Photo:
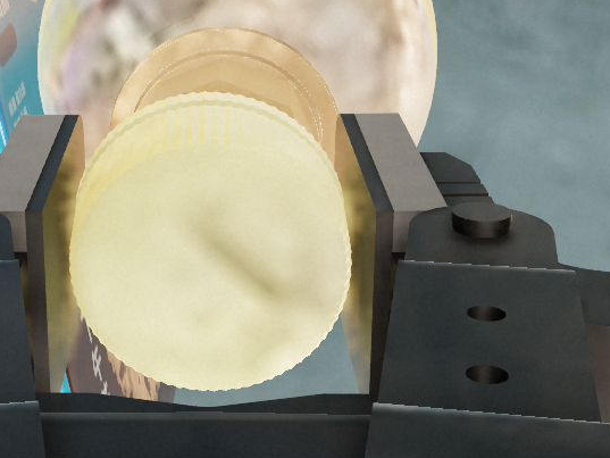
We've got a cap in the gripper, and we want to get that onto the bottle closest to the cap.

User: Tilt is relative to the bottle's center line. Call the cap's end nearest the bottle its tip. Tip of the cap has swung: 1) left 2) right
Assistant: 1
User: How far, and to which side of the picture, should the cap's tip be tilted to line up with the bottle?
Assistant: 4° to the right
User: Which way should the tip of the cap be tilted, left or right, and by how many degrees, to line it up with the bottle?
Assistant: Right, 4 degrees
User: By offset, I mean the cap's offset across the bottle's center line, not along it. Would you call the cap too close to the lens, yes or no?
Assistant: Yes
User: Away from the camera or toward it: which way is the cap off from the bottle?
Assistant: toward
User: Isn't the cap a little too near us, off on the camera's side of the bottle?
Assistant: Yes
